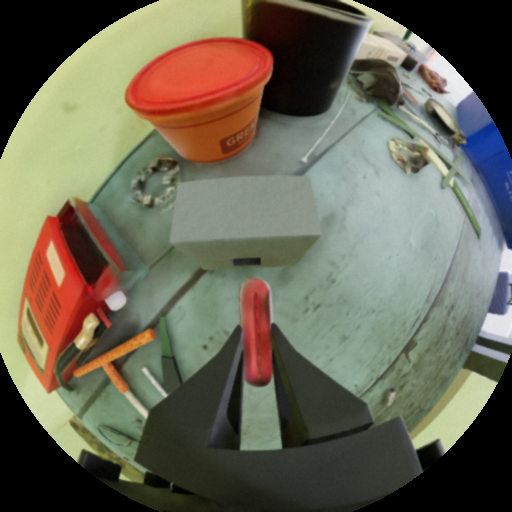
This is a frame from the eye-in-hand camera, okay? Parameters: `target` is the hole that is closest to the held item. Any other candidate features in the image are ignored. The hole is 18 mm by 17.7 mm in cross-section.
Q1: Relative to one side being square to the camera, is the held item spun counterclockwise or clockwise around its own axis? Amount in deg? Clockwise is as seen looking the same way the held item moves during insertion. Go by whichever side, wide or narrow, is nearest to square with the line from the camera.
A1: 9.9 degrees counterclockwise
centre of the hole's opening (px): [246, 262]
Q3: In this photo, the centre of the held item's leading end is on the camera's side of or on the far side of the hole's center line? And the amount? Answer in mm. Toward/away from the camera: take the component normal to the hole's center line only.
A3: Hard to tell from this view: somewhere between 1 mm to the camera's side and 10 mm to the far side. I'd look again from closer, or from another side.
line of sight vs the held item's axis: 85.8 degrees
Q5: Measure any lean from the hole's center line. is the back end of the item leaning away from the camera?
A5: yes
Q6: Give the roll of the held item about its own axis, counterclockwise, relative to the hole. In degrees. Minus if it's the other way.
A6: +10.1
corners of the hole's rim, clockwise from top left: [229, 258], [262, 257], [261, 264], [233, 266]
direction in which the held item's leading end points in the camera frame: [-0.04, -0.98, 0.19]
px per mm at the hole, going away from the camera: 0.4
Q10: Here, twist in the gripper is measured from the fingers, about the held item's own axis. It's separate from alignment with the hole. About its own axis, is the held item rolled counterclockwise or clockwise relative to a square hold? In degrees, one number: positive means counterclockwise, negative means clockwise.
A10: +9.4
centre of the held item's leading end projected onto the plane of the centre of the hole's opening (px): [254, 262]
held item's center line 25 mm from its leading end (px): [257, 320]
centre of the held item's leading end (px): [255, 279]
